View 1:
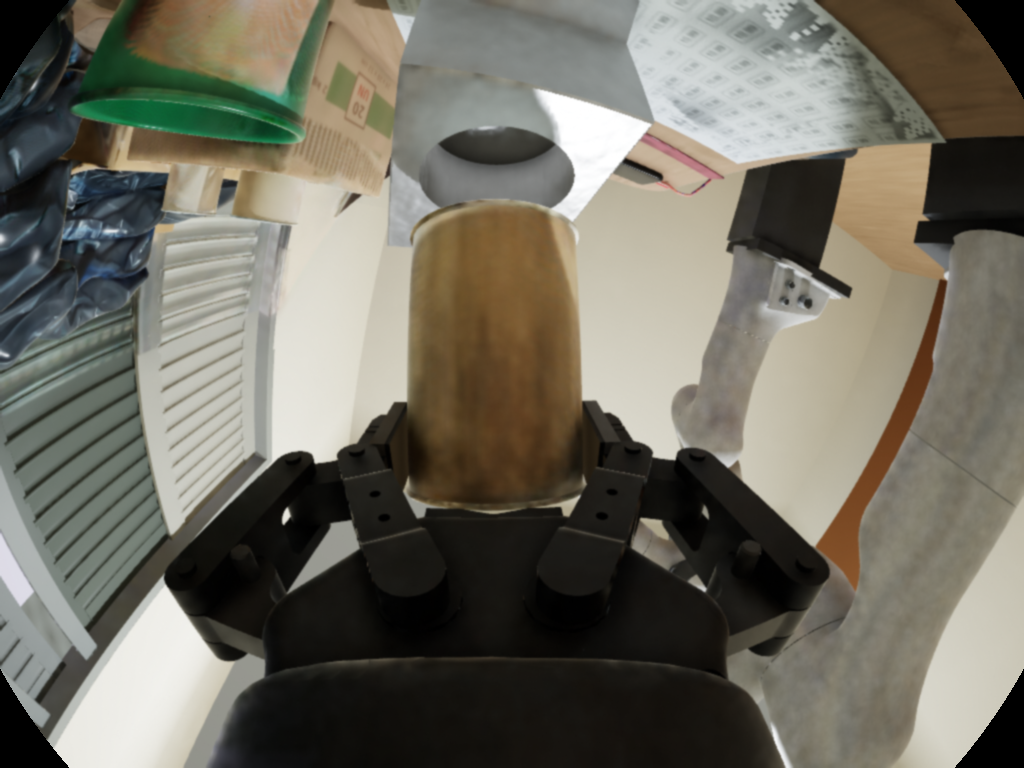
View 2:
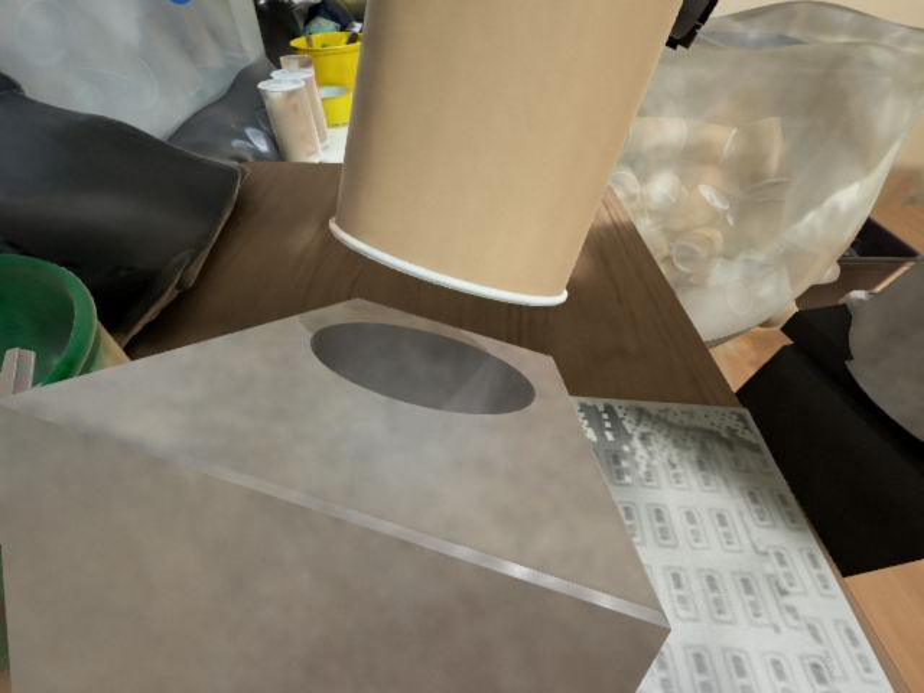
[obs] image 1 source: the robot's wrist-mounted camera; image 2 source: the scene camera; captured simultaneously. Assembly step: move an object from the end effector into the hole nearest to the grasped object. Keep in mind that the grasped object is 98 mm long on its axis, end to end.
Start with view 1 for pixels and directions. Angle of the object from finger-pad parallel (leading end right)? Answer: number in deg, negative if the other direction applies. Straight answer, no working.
-1
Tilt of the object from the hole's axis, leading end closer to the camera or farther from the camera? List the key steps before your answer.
If it were straight, the object would be seen about 58° from end-on
It's seen about 66° from end-on
Its back end leans 66 - 58 = 8° farther from the camera, so its leading end points closer to the camera
Answer: Closer
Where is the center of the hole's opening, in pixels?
(496, 180)
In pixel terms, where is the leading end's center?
(494, 238)
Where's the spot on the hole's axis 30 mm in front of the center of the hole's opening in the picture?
(496, 237)
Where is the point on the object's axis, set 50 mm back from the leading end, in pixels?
(496, 362)
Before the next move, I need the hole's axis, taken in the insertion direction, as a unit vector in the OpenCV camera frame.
[-0.01, -0.98, 0.19]
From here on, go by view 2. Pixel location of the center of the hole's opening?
(428, 359)
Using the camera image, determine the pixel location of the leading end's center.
(452, 260)
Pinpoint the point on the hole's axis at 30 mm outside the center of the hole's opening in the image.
(454, 262)
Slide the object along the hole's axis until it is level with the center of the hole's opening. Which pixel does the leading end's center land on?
(425, 358)
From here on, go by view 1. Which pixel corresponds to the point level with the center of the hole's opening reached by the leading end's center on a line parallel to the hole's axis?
(494, 180)
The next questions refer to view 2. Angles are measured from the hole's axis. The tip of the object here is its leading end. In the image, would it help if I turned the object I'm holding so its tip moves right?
Yes
